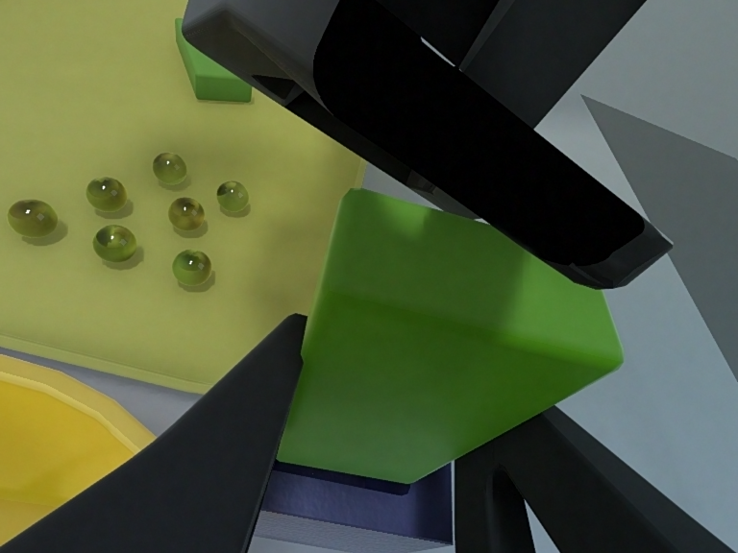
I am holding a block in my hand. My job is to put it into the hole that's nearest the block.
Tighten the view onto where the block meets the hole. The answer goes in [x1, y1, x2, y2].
[200, 173, 580, 553]
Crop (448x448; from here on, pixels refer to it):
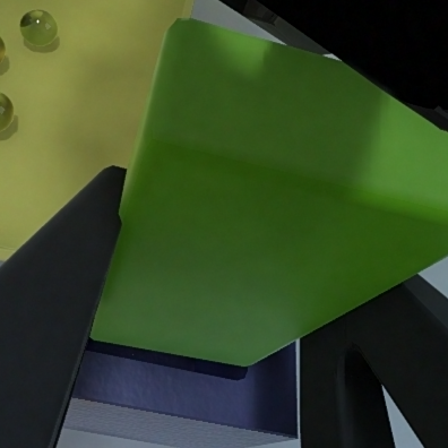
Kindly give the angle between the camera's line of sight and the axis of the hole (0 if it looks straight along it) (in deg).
21°
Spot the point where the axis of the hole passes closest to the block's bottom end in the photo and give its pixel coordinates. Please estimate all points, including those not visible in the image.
(175, 310)
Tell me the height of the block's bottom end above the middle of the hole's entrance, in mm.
3.4 mm
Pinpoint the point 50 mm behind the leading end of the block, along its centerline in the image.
(291, 162)
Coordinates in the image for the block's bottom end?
(174, 310)
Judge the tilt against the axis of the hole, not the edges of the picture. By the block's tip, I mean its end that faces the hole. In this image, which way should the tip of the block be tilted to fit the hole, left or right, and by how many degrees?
Left, 3 degrees
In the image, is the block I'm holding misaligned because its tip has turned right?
Yes
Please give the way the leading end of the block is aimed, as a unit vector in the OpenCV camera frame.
[-0.26, 0.59, 0.76]
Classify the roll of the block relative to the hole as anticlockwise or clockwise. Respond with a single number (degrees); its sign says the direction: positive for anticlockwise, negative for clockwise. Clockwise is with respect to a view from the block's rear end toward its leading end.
+1
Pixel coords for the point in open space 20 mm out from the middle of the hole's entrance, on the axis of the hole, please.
(206, 278)
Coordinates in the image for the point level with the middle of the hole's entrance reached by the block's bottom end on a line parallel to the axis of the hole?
(169, 315)
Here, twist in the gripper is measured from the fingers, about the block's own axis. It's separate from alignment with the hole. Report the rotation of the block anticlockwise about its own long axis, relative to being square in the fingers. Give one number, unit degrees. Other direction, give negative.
+1
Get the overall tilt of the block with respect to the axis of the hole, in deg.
3°
